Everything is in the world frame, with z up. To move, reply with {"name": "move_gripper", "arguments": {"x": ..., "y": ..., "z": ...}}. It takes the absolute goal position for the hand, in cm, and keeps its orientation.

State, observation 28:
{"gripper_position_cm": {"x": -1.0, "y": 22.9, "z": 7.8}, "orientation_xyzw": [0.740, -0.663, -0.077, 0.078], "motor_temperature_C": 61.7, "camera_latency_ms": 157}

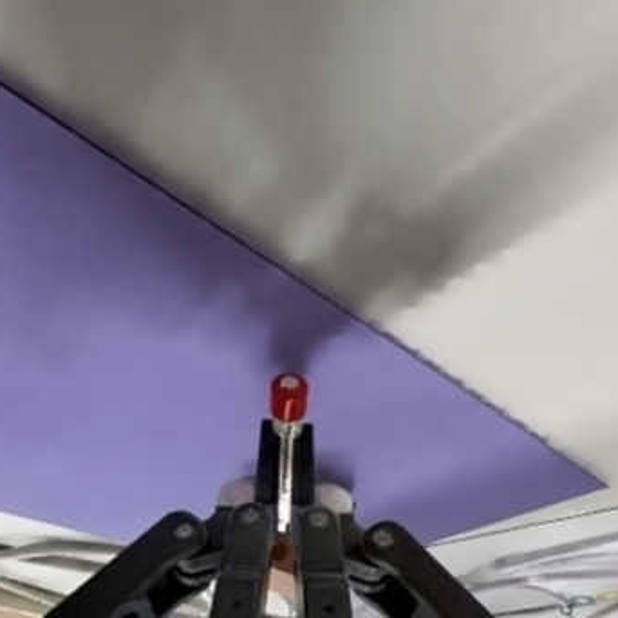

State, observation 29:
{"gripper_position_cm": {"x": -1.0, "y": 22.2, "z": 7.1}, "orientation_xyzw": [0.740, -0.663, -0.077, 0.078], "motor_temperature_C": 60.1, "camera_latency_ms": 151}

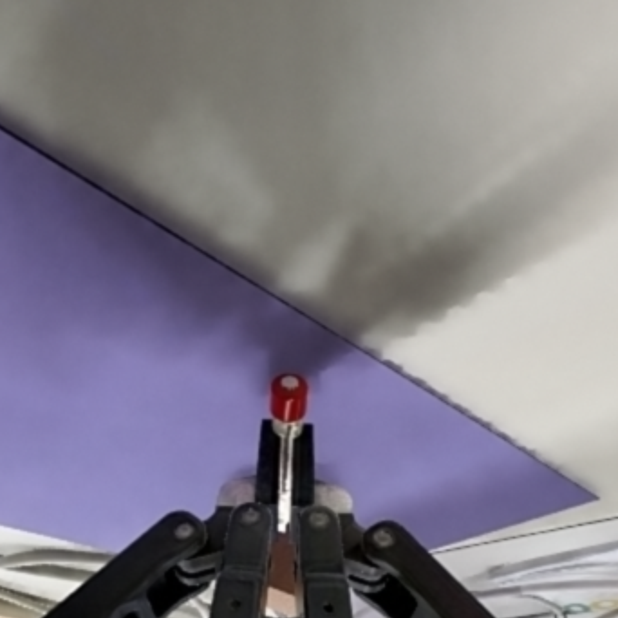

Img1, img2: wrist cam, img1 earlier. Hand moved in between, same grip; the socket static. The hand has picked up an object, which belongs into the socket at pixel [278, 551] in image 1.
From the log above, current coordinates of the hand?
{"x": -1.0, "y": 22.2, "z": 7.1}
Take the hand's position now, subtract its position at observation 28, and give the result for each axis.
{"x": 0.0, "y": -0.7, "z": -0.7}
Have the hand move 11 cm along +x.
{"name": "move_gripper", "arguments": {"x": 10.0, "y": 22.2, "z": 7.1}}
